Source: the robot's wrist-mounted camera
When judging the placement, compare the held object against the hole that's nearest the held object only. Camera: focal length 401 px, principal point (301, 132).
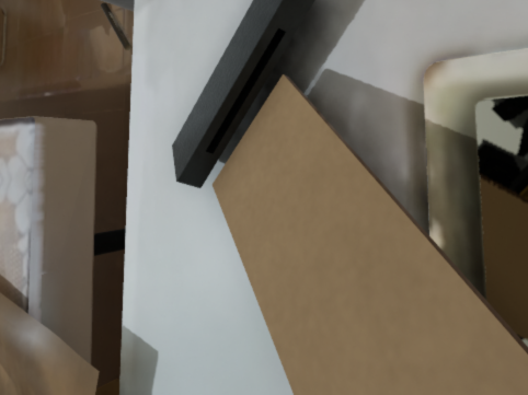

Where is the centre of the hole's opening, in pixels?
(243, 94)
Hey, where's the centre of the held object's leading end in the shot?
(248, 132)
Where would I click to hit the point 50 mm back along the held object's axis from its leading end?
(292, 209)
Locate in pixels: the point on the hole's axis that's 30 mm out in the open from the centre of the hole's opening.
(261, 129)
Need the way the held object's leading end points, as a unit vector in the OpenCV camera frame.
[-0.41, -0.54, 0.74]
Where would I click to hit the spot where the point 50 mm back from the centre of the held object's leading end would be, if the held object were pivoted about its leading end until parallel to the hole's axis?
(279, 205)
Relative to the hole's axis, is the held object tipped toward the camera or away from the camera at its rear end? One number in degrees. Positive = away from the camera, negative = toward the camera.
5.3
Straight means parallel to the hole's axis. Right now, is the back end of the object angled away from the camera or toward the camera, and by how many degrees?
Away from the camera, 5.3 degrees
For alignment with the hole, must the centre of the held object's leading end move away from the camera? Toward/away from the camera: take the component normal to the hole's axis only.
no
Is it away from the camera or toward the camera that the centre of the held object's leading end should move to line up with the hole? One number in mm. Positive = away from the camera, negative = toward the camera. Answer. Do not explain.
-18.1
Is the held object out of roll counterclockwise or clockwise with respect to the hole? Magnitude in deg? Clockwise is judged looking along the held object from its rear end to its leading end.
clockwise, 1.1°
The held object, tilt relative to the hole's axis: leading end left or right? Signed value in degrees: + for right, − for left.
-4.0
